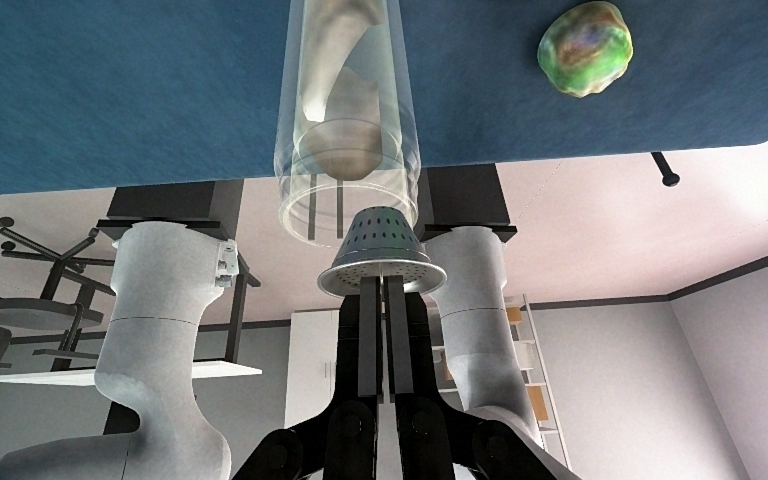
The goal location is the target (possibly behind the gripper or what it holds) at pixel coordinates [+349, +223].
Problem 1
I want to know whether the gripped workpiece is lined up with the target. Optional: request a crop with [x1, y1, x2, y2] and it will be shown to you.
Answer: [210, 130, 530, 450]
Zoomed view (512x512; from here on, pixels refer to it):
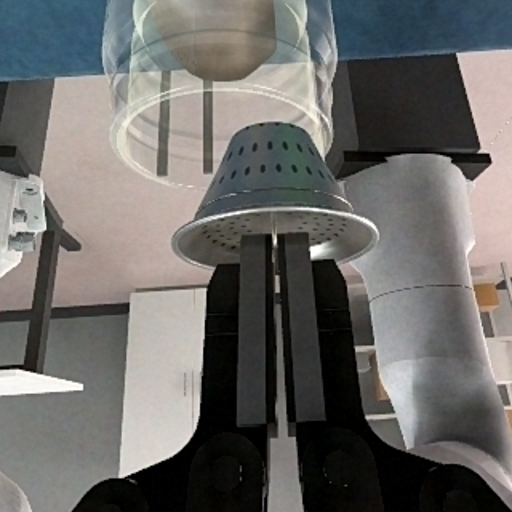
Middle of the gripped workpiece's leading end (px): (270, 142)
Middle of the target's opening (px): (223, 149)
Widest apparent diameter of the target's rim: 198 px
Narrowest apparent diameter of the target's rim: 97 px
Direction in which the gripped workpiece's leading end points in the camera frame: [-0.05, -0.90, 0.44]

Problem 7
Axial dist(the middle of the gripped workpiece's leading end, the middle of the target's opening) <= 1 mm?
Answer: Yes
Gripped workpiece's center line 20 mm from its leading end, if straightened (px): (275, 217)
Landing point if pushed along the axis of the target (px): (270, 141)

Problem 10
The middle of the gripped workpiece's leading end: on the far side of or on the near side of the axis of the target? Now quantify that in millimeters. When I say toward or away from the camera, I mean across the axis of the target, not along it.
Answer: 3.0 mm to the near side

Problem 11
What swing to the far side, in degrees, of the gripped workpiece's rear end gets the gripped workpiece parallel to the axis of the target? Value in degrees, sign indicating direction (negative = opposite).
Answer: 0

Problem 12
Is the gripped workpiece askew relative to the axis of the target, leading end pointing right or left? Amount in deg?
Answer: 1° right
